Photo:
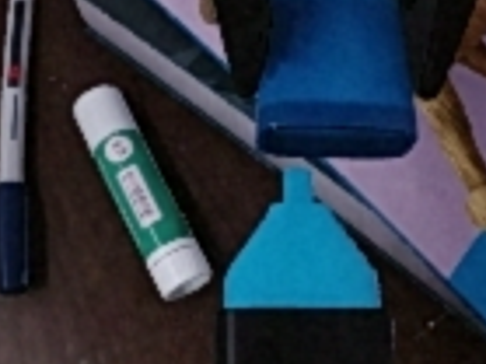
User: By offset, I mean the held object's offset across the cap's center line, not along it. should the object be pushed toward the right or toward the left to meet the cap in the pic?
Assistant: toward the right
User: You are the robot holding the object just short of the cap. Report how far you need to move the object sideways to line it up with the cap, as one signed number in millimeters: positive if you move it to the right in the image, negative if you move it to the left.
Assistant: +6.7 mm
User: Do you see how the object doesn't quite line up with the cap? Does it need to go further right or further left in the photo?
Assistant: It needs to go further right.
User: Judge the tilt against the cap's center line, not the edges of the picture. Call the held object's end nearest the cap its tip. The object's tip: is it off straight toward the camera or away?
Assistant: Away, by 5°.
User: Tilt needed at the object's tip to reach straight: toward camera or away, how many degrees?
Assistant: Toward, 5°
